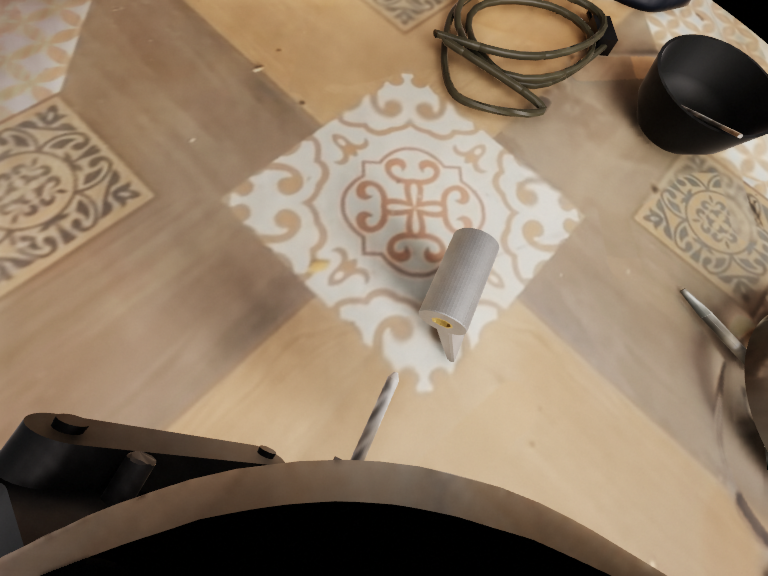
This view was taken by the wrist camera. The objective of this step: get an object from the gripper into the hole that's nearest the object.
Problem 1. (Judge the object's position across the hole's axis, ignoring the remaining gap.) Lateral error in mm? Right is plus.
-10 mm
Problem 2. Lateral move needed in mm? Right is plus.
10 mm
